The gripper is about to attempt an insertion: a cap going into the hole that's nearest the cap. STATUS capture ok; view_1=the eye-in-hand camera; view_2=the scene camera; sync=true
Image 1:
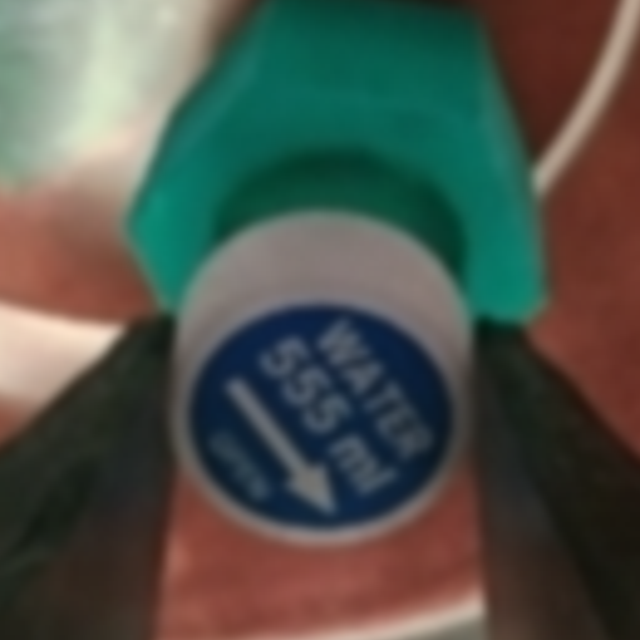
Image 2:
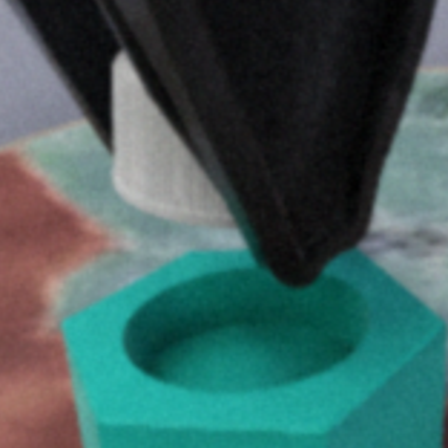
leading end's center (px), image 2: (243, 177)
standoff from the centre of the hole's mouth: 18.4 mm
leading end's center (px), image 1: (323, 346)
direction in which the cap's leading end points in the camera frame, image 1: [0.00, -0.41, 0.91]
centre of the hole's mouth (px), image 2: (245, 322)
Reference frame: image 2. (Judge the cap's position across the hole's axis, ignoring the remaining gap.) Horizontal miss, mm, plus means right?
1.4 mm
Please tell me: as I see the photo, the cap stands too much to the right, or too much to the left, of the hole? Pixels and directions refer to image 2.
Too much to the right
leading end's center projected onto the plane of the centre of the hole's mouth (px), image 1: (336, 254)
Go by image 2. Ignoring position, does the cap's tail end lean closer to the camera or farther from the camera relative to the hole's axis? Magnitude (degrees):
1° closer
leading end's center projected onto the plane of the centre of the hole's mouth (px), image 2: (257, 318)
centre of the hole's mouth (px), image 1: (335, 265)
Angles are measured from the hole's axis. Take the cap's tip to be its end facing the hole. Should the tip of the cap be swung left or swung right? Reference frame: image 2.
It should be swung right.
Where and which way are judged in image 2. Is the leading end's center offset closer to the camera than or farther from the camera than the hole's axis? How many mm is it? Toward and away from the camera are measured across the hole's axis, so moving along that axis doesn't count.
0.6 mm farther
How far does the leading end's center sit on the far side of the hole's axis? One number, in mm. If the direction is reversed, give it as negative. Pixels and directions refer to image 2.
+0.6
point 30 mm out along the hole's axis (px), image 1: (311, 427)
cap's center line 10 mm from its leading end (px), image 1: (321, 395)
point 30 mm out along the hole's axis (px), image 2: (218, 81)
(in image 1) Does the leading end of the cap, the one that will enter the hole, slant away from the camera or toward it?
away
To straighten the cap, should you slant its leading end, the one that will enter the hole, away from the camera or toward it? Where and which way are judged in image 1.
toward
